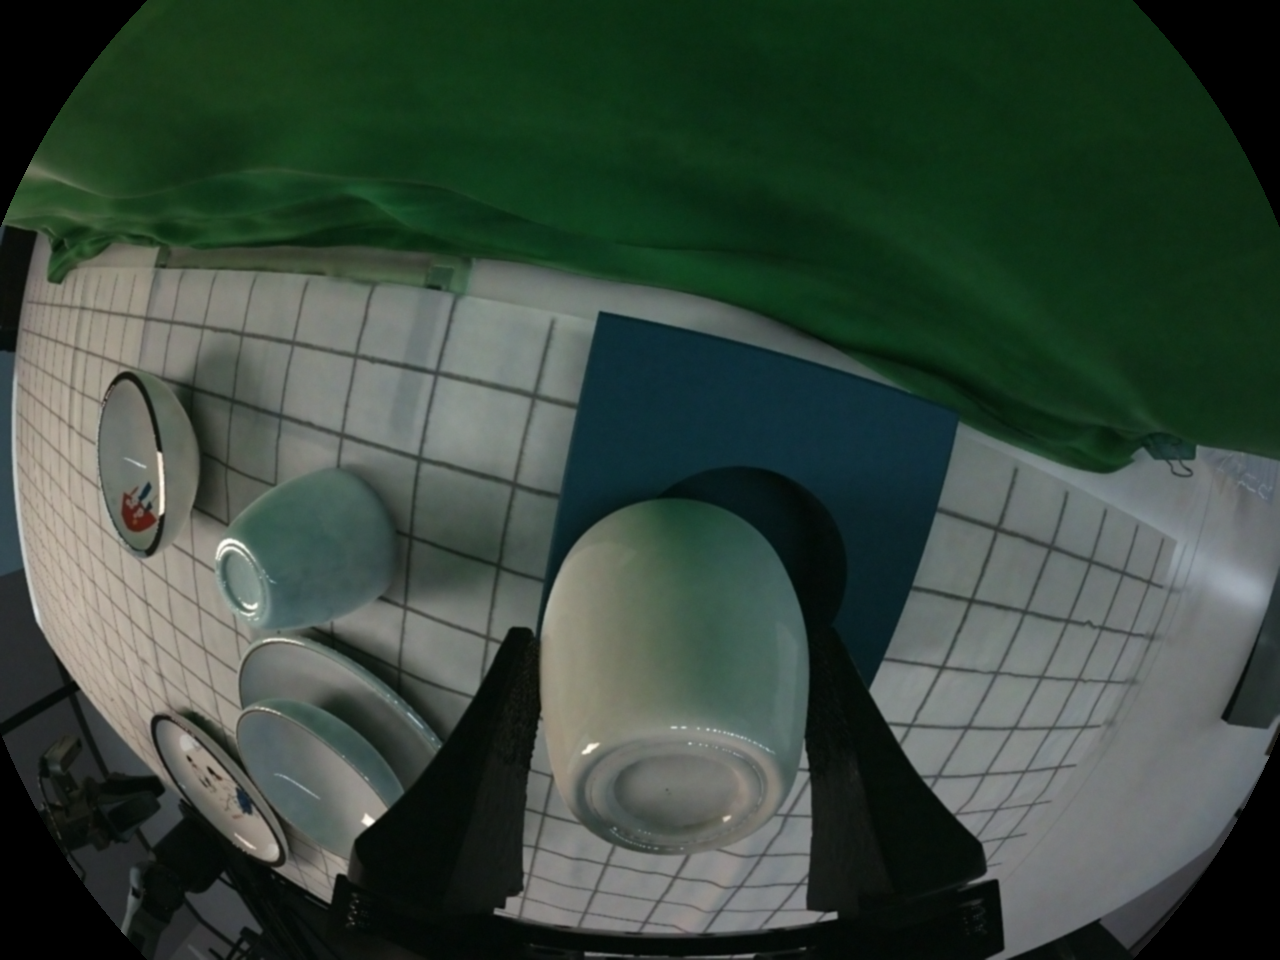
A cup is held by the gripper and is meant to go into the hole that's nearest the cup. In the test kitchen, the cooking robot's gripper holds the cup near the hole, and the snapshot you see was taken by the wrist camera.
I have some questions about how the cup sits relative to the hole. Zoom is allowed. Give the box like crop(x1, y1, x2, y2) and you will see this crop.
crop(380, 300, 970, 890)
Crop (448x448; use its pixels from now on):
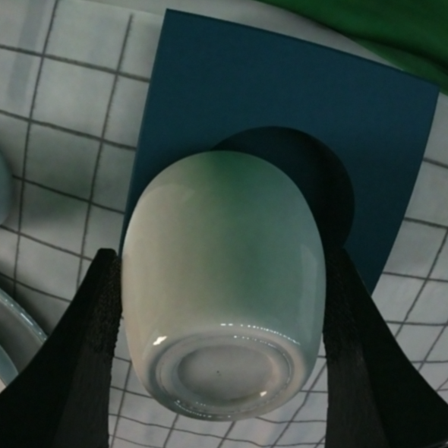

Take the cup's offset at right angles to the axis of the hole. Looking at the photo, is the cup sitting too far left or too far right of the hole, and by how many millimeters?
Too far left, 21.4 mm

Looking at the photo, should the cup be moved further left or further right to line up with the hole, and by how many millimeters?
Further right, 21.4 mm

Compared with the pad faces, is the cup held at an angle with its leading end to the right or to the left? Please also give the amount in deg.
left, 1 degree

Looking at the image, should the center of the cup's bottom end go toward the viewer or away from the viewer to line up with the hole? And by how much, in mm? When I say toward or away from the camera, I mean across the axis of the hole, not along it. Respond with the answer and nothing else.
toward, 3.5 mm

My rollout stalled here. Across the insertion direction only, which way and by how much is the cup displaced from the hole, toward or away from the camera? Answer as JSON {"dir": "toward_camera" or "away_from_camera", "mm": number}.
{"dir": "away_from_camera", "mm": 3.5}

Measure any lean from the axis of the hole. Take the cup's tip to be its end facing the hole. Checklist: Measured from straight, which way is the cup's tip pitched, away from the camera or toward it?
The tip is pitched 4° toward the camera.
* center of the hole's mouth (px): (268, 217)
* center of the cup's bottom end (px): (220, 237)
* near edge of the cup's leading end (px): (201, 151)
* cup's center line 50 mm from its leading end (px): (222, 315)
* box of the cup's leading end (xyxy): [132, 149, 309, 306]
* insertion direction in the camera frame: [0.05, -0.15, 0.99]
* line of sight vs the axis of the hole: 23 degrees
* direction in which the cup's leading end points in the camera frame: [0.04, -0.22, 0.97]
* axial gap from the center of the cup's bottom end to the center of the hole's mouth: 2.9 mm
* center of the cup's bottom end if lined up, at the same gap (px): (269, 219)
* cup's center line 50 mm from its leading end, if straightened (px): (221, 306)
